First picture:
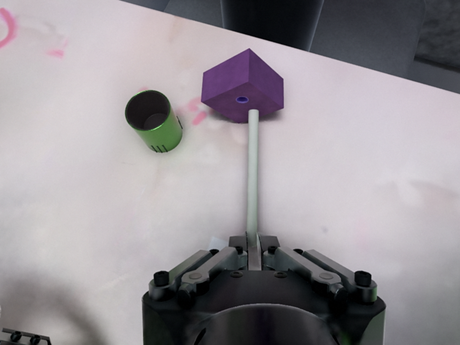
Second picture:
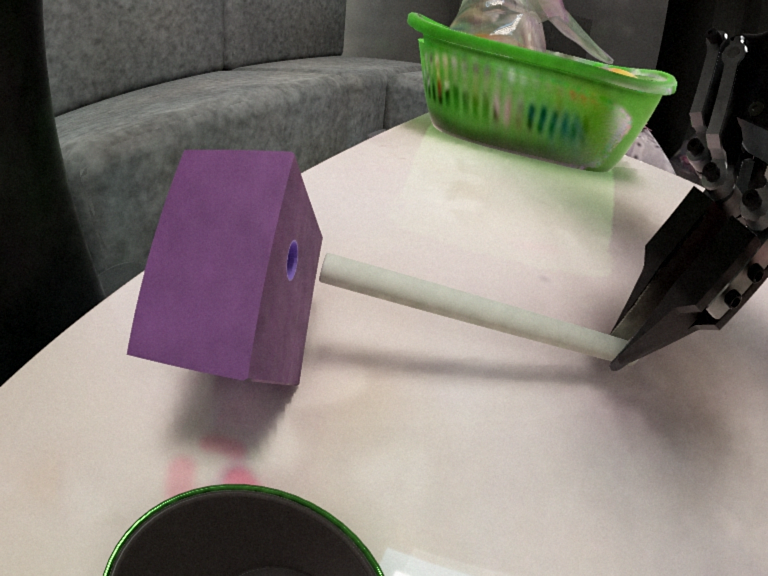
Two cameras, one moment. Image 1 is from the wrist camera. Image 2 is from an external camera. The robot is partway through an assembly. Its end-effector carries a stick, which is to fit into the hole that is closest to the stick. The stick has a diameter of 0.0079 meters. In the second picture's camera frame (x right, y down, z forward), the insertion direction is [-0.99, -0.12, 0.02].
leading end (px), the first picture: (253, 110)
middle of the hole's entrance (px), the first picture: (242, 99)
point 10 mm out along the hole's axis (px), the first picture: (241, 111)
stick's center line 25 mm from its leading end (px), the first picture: (253, 142)
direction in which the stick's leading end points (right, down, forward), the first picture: [0.02, -0.99, 0.10]
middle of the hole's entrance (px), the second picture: (292, 260)
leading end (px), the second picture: (322, 266)
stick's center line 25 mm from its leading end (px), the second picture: (414, 292)
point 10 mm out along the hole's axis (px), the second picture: (334, 264)
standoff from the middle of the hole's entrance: 5 mm
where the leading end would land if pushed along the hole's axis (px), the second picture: (303, 264)
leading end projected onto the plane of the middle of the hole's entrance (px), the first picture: (253, 104)

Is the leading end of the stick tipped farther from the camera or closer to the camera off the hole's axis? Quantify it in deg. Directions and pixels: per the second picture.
7° closer

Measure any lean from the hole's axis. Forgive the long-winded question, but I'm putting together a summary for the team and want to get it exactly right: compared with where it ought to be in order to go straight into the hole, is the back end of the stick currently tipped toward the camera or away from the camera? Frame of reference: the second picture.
Away

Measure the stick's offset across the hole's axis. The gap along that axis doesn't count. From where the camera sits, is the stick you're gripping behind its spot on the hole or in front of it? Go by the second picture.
Behind

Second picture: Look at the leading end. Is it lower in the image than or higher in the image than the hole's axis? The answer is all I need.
lower

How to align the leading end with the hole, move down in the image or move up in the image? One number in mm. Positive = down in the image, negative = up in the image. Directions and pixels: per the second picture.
-1
